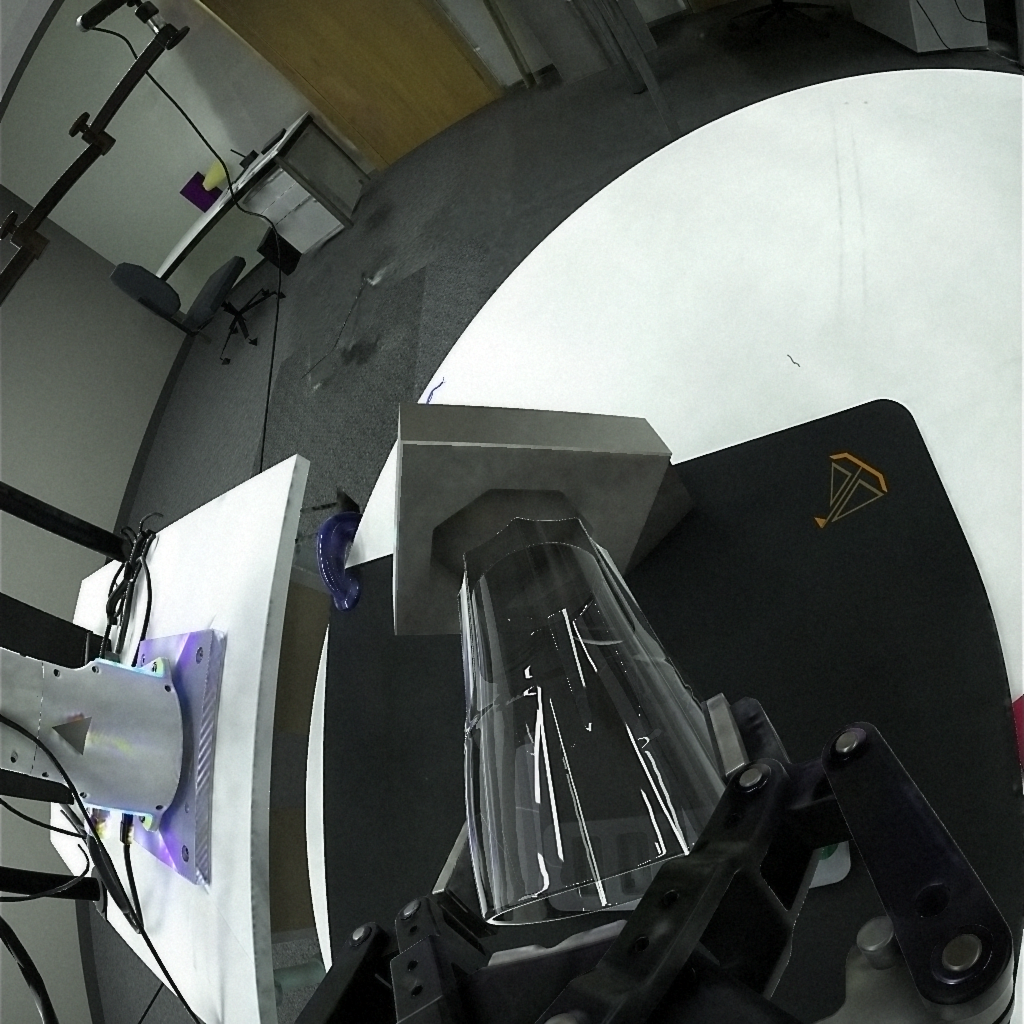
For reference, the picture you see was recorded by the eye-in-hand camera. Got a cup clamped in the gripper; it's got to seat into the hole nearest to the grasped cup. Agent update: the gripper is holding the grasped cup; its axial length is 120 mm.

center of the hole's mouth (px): [511, 554]
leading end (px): [532, 572]
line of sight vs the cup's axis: 48 degrees
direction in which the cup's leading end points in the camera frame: [-0.19, -0.62, 0.76]
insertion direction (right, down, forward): [-0.19, -0.63, 0.76]
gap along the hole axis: 6 mm
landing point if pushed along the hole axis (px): [528, 561]
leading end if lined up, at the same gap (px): [514, 565]

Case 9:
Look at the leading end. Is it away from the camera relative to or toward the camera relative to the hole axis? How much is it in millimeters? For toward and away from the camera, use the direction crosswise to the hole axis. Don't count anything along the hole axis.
away, 7 mm

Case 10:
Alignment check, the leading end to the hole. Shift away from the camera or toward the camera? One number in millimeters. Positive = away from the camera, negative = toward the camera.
-7

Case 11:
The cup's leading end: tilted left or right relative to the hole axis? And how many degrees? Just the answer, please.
0 degrees

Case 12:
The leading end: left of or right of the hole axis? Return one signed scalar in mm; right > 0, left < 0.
6

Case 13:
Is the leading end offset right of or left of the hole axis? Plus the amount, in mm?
right, 6 mm
